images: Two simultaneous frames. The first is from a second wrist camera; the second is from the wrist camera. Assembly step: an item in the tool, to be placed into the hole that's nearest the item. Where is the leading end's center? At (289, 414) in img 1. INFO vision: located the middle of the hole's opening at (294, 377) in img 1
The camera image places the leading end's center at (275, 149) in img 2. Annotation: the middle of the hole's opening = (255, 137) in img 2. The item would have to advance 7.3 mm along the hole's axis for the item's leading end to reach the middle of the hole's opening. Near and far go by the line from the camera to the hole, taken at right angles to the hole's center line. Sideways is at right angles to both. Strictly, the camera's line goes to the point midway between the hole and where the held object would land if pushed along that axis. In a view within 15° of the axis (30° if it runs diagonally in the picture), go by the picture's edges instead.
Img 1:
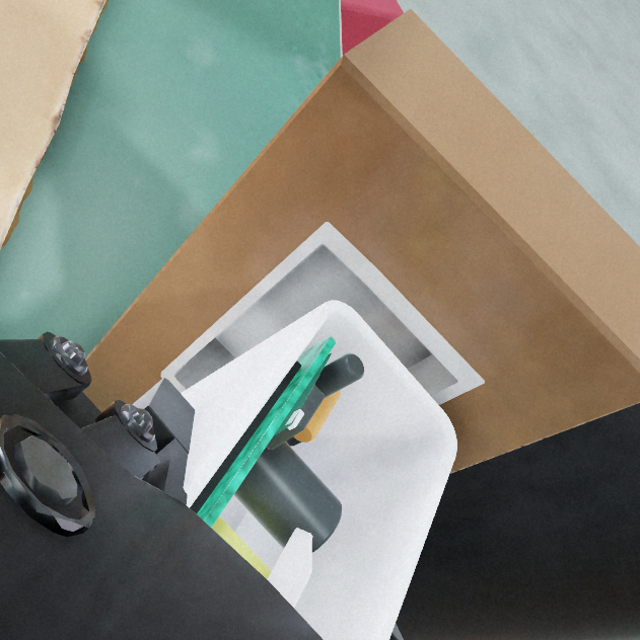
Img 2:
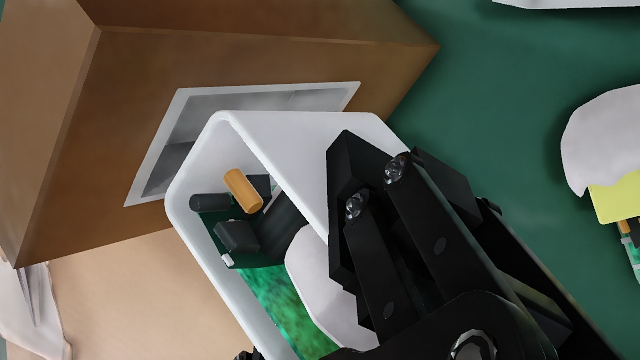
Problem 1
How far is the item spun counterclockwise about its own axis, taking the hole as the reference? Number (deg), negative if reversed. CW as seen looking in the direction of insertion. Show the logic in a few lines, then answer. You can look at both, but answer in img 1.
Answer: Across its leading end, its midline runs from (239, 358) to (339, 469)
Matched to the hole, that would run from (236, 360) to (343, 468)
So it's rolled about 4° clockwise
Answer: -4
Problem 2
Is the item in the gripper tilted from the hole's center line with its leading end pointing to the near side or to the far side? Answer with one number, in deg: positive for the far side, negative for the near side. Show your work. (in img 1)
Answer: If it were straight, the item would be seen about 54° from end-on
It's seen about 53° from end-on
Its tail end leans 54 - 53 = 1° to the near side, so its leading end points to the far side
Answer: +1
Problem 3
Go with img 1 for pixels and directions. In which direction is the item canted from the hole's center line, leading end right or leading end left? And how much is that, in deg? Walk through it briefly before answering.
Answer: Leading end at (289, 414)
20 mm back along its center line: (231, 501)
If it were straight, that would be at (230, 502)
The difference has a component of 1.0 px right
At about 6.53 px/mm, that's 1.0 / 6.53 = 0.2 mm
Its tail end leans asin(0.2 / 20) = 1° that way, so its leading end points left
Answer: 1° left
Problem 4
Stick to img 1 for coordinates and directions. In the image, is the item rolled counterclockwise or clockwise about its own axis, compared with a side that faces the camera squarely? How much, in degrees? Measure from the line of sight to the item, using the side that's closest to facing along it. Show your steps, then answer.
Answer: Across its leading end, its midline runs from (239, 358) to (339, 469)
Square to the camera, that would run from (228, 370) to (353, 460)
So it's rolled about 20° clockwise
Answer: 20° clockwise
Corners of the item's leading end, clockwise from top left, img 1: (164, 405), (342, 294), (459, 426), (252, 500)
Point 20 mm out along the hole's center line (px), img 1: (238, 455)
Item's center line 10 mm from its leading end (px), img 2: (299, 178)
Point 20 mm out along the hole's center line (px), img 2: (302, 194)
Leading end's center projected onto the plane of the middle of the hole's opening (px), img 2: (258, 128)
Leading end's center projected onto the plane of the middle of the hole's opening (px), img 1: (308, 387)
